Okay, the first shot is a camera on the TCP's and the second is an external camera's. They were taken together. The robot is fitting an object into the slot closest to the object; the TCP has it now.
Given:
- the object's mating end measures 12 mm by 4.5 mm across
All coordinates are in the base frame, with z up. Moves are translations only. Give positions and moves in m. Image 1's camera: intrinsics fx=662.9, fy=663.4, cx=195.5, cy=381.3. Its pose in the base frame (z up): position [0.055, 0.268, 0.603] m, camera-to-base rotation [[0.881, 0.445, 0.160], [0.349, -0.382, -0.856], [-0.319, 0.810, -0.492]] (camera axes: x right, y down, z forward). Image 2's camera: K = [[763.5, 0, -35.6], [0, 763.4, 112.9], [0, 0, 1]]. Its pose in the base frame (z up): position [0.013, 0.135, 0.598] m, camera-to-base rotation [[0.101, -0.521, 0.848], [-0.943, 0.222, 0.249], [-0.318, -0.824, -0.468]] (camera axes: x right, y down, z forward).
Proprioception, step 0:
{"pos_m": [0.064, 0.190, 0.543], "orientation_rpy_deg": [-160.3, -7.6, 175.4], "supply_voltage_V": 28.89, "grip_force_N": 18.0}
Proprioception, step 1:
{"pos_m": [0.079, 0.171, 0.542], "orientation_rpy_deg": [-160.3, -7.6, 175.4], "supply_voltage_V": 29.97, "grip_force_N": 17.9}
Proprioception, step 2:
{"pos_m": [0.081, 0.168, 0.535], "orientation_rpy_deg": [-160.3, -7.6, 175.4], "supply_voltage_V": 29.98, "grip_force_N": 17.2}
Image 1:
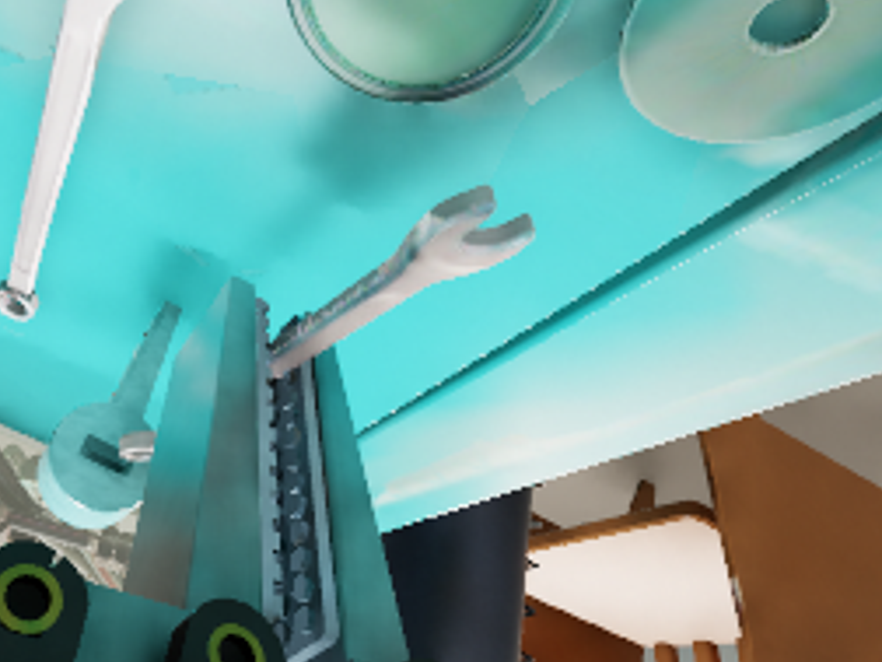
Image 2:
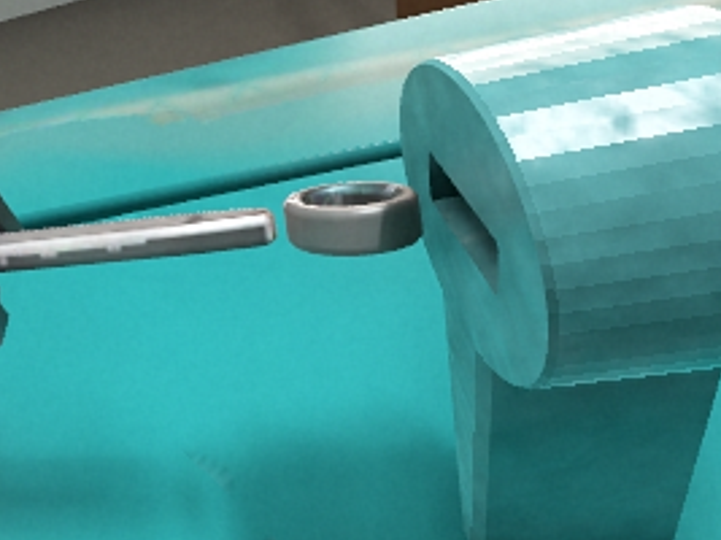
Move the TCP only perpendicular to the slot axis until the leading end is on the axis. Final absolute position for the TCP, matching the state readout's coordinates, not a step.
[0.075, 0.168, 0.539]

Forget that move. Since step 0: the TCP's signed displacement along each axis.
[0.017, -0.022, -0.008]

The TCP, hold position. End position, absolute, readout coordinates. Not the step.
[0.081, 0.168, 0.535]
